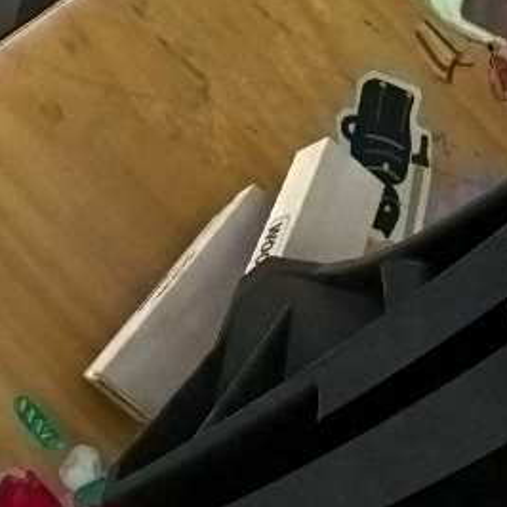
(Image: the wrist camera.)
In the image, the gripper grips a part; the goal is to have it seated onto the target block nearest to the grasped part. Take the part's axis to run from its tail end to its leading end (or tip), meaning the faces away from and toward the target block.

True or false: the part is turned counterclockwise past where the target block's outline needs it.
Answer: True
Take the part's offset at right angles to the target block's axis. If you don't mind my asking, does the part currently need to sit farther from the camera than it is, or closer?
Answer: closer
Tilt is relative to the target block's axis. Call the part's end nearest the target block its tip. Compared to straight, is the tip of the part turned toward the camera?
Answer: Yes
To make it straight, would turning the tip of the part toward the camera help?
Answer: No
